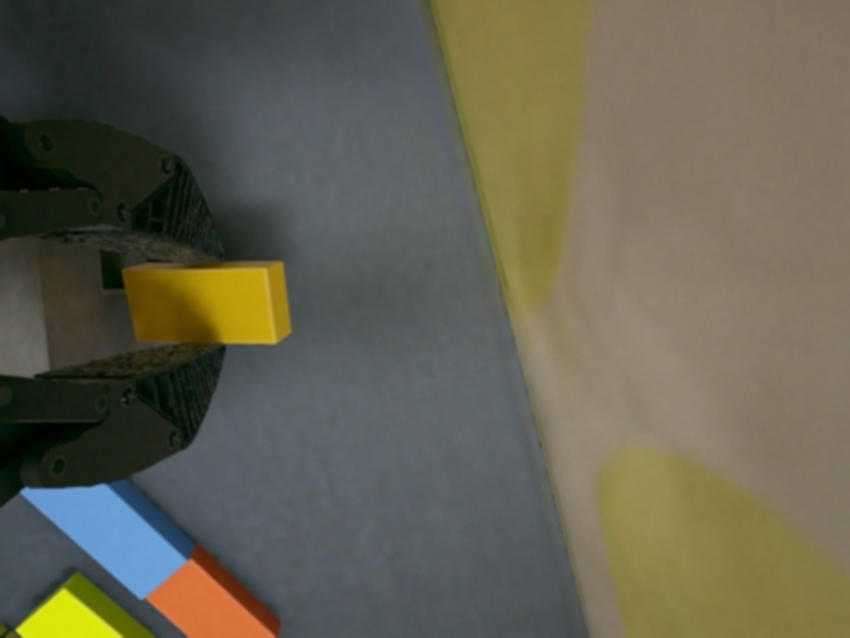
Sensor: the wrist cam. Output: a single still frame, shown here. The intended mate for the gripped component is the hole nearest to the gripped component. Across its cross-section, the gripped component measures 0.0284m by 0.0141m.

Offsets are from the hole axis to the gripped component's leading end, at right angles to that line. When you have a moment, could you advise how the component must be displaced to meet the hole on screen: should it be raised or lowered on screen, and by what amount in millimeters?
Raised, 21.5 mm

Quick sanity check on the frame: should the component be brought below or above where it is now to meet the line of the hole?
Above

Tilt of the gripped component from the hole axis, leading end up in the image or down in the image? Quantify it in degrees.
Up, 1°

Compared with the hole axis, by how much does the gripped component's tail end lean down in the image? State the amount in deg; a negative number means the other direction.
1

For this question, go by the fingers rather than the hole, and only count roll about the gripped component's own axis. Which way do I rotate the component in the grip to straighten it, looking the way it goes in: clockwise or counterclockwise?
clockwise

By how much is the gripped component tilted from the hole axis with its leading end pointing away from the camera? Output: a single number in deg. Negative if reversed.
7

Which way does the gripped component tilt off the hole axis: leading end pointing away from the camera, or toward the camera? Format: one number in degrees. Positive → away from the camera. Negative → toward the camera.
7

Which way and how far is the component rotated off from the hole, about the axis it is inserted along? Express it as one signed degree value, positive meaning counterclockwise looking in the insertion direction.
+11°

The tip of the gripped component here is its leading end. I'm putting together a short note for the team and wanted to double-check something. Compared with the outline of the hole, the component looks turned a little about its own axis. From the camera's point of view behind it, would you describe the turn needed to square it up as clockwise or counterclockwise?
Clockwise

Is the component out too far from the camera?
No

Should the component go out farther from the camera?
Yes

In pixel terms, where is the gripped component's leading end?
[141, 302]

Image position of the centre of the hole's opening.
[116, 247]

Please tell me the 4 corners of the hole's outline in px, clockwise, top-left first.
[94, 200], [128, 207], [135, 289], [103, 291]

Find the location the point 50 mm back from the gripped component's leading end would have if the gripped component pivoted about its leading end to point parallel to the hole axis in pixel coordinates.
[268, 298]

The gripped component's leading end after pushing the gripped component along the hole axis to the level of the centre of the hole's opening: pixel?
[113, 302]

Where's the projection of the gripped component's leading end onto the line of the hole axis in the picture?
[143, 246]
